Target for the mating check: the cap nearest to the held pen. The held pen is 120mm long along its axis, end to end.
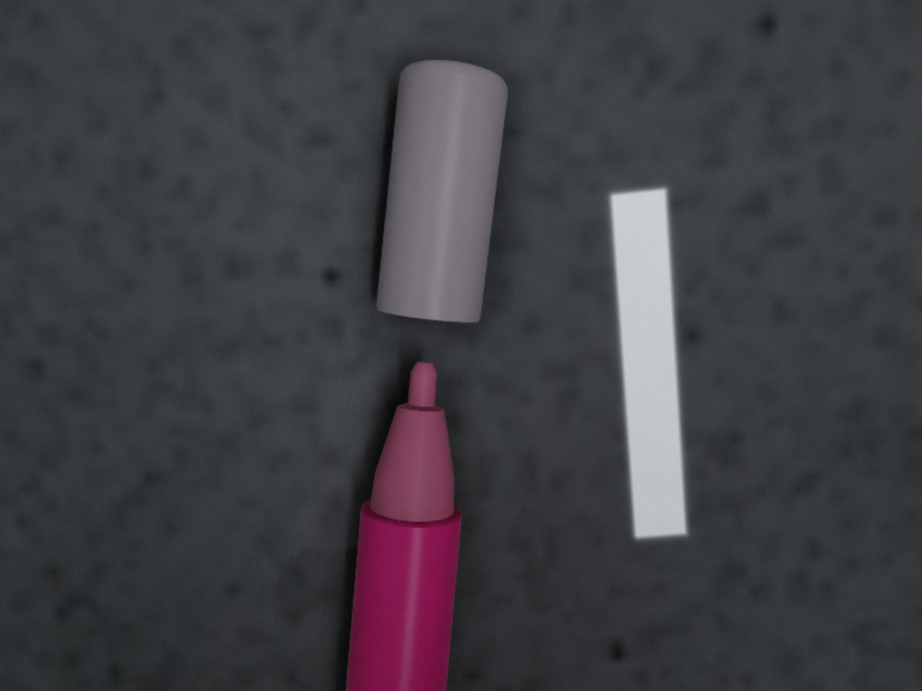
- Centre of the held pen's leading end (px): [424, 362]
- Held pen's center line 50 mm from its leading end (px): [397, 680]

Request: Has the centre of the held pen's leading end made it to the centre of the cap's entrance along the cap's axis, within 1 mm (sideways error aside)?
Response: No
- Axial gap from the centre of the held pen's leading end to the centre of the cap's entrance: 7 mm
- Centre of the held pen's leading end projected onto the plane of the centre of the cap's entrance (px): [429, 316]

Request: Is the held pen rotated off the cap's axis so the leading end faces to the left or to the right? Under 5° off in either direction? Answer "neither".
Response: neither

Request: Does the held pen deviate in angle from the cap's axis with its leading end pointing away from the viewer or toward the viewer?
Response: Away

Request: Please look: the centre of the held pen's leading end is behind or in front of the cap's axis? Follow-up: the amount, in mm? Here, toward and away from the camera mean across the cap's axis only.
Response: Hard to tell from this view: probably between 8 mm in front and 2 mm behind. I'd look again from closer, or from another side.
